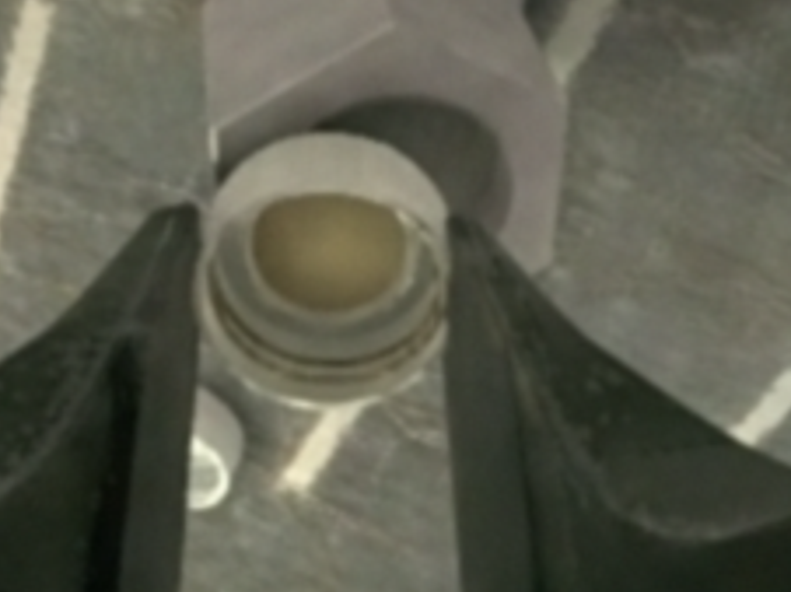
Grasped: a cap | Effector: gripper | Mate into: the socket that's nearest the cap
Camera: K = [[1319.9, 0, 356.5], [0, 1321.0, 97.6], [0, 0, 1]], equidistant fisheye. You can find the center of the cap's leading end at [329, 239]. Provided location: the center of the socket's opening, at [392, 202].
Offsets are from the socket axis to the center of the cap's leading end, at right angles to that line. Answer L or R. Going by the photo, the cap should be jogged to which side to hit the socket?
R
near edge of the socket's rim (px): [369, 98]
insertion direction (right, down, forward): [-0.14, -0.50, 0.85]
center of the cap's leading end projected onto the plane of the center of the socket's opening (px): [324, 218]
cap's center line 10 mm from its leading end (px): [327, 283]

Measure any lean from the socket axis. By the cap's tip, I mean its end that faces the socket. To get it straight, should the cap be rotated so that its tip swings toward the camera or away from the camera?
Toward the camera

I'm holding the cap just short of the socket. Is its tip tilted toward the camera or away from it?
Away from the camera.
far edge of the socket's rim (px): [413, 295]
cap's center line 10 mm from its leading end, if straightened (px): [339, 291]
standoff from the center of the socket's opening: 4.4 mm
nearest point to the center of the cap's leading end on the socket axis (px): [398, 223]

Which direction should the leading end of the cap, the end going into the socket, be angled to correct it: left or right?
left

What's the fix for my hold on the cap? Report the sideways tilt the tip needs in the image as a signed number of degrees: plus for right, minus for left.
-7°
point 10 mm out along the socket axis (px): [406, 251]
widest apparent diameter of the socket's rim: 248 px
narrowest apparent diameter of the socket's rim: 200 px
